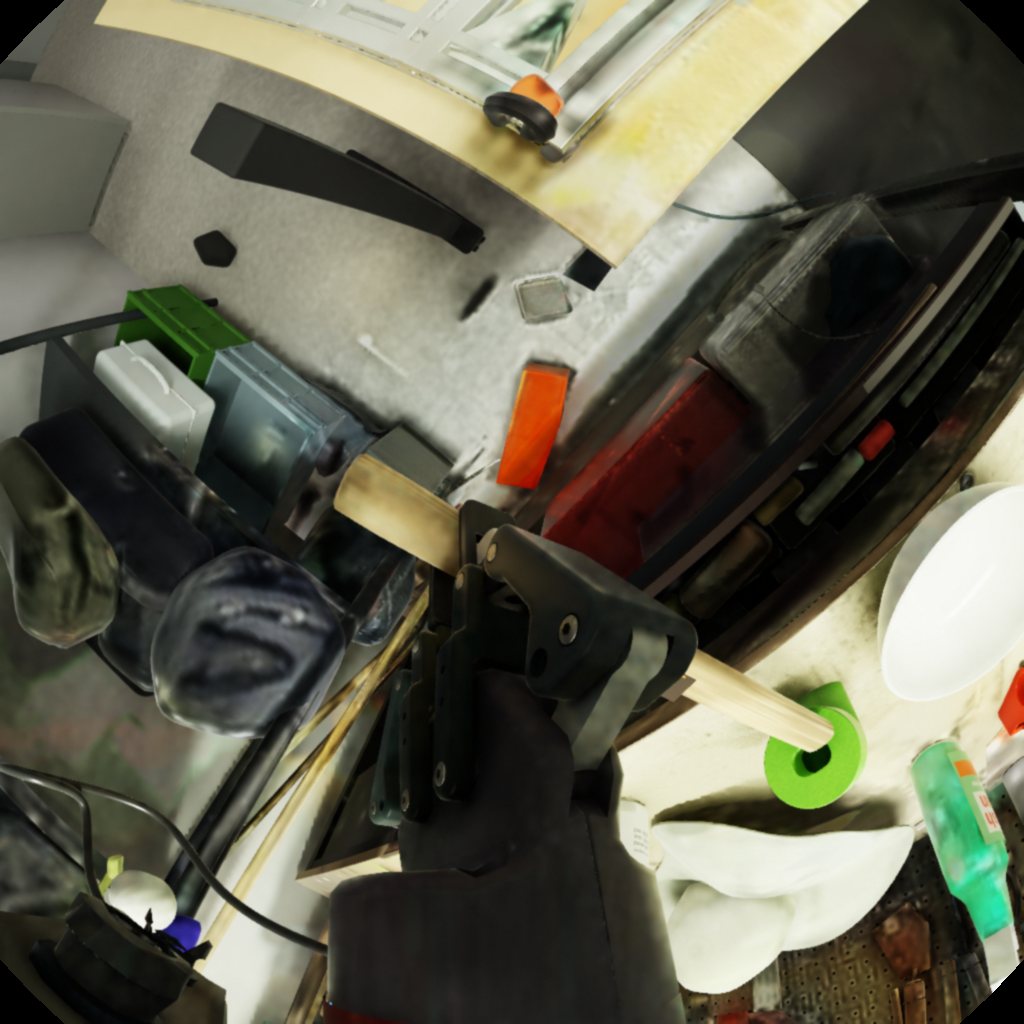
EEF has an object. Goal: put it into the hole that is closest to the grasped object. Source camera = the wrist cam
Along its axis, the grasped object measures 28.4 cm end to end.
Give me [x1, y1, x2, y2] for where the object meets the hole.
[740, 650, 890, 800]
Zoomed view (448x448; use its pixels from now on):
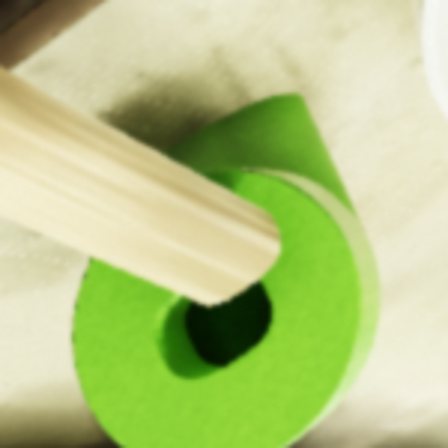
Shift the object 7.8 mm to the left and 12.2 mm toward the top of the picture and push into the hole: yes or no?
No. That move goes the wrong way. Tilt the object's back end 14° to the right and 20° toward the bottom of the picture, pivoting on its leading end. Move the object 7.8 mm to the left and 12.2 mm toward the bottom of the picture. Then slide it straight in.
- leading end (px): (234, 258)
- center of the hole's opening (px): (212, 322)
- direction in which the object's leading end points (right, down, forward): [0.85, 0.51, 0.15]
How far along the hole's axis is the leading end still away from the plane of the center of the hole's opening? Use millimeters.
Hard to tell from nearly end-on: roughly 0 to 28 mm. A look from the side would help.
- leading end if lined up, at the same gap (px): (206, 324)
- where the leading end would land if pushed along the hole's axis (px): (240, 257)
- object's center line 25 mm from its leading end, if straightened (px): (204, 263)
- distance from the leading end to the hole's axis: 14.5 mm
